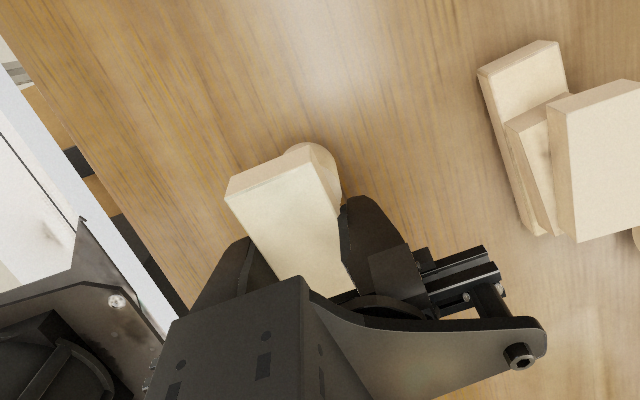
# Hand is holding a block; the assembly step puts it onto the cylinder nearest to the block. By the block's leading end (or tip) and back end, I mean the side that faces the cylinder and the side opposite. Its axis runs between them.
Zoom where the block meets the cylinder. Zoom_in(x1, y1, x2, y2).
zoom_in(200, 50, 480, 330)
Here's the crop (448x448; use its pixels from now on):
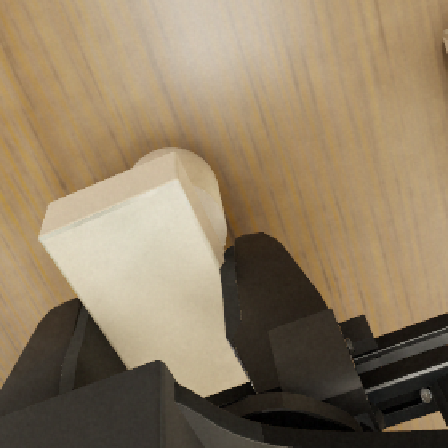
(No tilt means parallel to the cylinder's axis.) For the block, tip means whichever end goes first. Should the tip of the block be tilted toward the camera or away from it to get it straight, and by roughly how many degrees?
Away from the camera, 5°
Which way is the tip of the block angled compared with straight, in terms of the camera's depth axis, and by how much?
Toward the camera, 5°
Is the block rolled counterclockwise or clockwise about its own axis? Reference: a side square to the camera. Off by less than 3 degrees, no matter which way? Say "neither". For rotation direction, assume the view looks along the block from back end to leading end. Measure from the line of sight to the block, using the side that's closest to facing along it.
counterclockwise
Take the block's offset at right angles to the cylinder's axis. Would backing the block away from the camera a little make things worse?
Yes
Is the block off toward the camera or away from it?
away
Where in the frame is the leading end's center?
(170, 282)
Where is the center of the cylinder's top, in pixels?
(173, 233)
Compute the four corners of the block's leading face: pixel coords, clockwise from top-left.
(47, 203), (175, 148), (273, 349), (166, 386)
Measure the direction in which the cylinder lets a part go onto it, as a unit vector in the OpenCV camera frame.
[-0.03, -0.44, 0.90]
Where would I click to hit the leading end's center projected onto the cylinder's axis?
(173, 276)
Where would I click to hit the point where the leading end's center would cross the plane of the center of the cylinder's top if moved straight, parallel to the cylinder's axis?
(170, 238)
